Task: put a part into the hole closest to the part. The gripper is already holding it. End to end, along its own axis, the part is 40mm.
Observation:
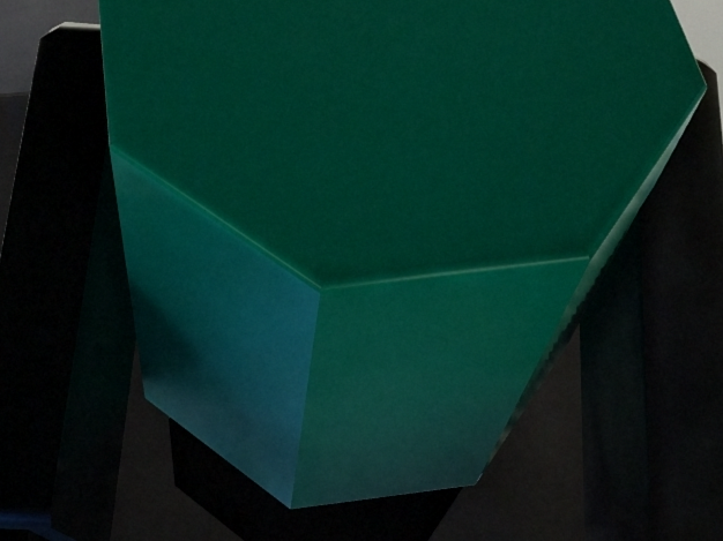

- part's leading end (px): (343, 294)
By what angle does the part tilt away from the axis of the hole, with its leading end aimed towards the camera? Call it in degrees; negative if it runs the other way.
1.1
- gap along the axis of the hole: 48 mm
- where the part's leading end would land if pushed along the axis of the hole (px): (303, 459)
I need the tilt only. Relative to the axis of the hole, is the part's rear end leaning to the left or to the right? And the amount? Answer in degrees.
left, 1.7 deg
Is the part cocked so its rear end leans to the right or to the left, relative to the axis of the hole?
left
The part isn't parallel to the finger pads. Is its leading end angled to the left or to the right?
left
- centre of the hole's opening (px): (324, 401)
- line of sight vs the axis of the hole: 20.8 deg
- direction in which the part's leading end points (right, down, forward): [-0.03, 0.58, 0.81]
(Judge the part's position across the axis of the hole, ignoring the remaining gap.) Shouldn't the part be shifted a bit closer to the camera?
No
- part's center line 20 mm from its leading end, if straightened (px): (370, 184)
